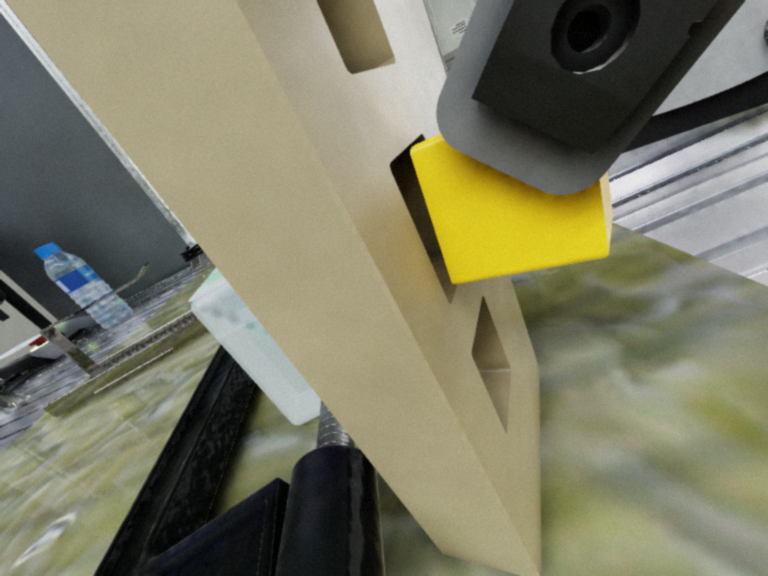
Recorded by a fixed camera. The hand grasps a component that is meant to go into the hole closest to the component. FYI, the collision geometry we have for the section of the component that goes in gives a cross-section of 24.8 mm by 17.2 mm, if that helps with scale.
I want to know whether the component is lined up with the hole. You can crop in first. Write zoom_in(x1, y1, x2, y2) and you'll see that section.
zoom_in(250, 160, 540, 450)
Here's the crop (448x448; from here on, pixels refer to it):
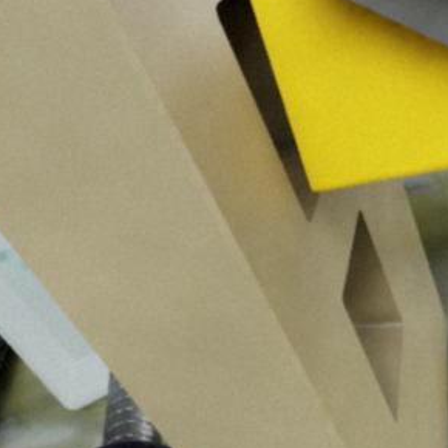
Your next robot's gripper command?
Roll the component 8° anticlockwise, as seen from its tail end. Then slide it straight in.
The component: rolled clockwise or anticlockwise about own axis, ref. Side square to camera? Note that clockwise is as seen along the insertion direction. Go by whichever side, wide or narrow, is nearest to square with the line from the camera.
anticlockwise
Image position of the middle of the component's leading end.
[299, 75]
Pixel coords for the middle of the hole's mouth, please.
[287, 89]
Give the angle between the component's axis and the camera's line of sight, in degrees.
73
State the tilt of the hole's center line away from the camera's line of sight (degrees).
70
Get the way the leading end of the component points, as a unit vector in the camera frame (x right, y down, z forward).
[-0.85, 0.15, 0.50]
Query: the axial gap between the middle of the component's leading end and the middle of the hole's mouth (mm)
2.4
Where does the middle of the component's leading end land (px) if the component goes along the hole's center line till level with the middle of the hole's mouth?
[282, 80]
